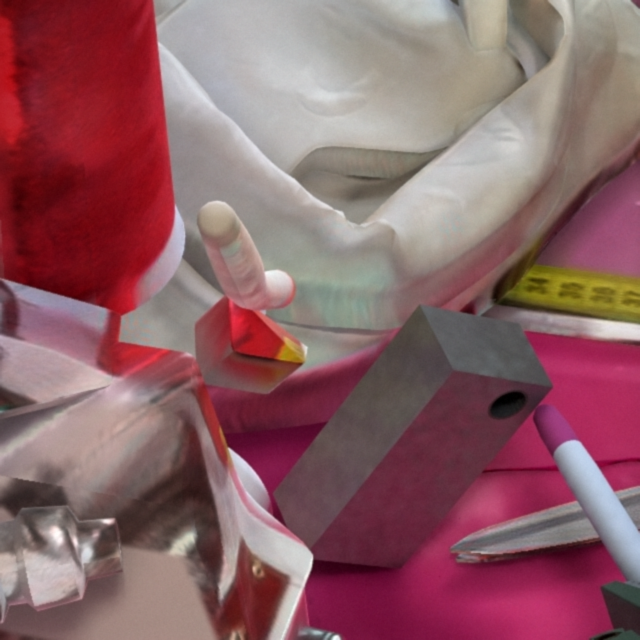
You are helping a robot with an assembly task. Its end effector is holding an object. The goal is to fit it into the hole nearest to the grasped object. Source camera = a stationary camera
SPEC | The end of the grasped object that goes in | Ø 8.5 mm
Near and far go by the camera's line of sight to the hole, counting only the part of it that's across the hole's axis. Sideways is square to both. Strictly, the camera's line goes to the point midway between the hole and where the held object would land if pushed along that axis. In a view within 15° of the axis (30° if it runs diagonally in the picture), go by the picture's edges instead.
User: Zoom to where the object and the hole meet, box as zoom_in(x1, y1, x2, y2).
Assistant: zoom_in(450, 370, 590, 510)
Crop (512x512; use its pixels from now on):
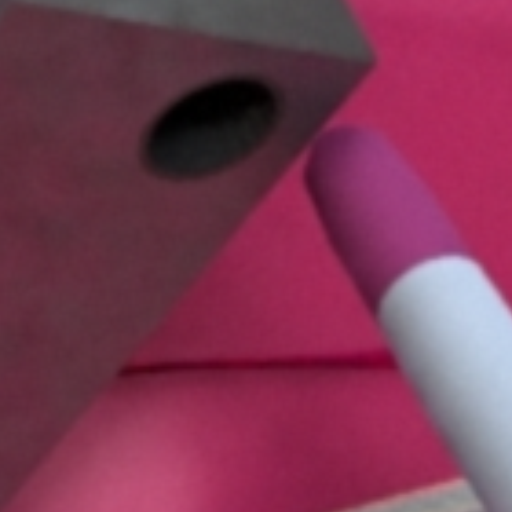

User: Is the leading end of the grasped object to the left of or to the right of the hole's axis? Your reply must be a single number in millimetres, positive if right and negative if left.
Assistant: 7

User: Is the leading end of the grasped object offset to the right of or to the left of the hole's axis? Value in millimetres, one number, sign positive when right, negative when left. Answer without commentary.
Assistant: 7

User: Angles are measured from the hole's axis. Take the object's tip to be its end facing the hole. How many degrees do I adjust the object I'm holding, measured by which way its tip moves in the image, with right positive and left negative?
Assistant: 3°

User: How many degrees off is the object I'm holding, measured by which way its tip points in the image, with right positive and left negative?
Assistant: -3°

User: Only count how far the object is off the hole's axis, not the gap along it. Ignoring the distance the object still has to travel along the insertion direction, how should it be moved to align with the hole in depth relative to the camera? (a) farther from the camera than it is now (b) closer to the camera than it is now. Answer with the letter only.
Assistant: b

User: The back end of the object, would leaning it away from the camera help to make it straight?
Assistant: Yes

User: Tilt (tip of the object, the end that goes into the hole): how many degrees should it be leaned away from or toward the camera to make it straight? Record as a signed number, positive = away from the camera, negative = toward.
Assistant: -6°
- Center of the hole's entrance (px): (212, 127)
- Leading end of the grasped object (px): (334, 145)
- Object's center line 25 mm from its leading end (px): (478, 375)
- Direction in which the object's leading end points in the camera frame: [-0.34, -0.63, 0.70]
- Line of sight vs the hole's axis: 56°

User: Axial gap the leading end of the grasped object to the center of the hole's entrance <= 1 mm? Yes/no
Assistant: Yes
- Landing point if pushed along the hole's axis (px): (329, 135)
